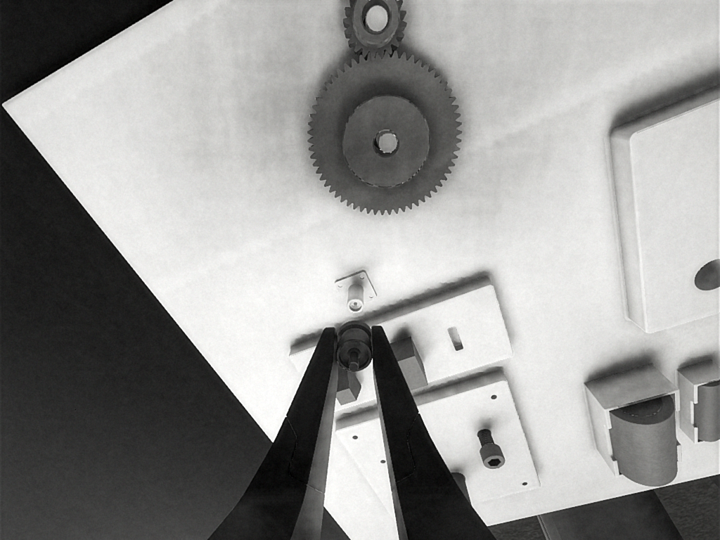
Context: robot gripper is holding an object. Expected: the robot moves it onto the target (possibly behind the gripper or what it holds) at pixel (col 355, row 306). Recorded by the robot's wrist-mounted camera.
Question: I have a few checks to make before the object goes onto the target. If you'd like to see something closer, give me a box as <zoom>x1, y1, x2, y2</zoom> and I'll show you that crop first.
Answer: <zoom>260, 250, 440, 430</zoom>
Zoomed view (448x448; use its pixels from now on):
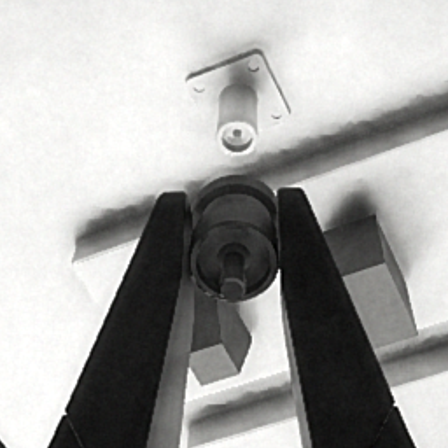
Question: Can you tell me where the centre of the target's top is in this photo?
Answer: (237, 138)
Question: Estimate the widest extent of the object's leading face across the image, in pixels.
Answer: 90 px
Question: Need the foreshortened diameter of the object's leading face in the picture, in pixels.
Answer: 81 px
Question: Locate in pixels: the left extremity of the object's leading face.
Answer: (191, 212)
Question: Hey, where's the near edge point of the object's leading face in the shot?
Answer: (238, 173)
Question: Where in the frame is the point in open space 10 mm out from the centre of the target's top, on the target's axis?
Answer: (236, 167)
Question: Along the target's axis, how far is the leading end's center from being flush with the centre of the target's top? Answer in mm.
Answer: 29 mm
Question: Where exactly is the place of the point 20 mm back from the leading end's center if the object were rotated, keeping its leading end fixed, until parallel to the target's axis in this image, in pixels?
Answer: (234, 301)
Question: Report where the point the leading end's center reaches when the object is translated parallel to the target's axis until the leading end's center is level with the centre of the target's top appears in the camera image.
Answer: (239, 121)
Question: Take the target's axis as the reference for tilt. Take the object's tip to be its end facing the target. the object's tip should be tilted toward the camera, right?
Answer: yes
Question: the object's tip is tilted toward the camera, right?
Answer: no
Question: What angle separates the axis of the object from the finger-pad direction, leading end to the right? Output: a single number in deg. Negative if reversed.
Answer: 0
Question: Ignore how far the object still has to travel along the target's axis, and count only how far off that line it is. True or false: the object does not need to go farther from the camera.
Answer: False
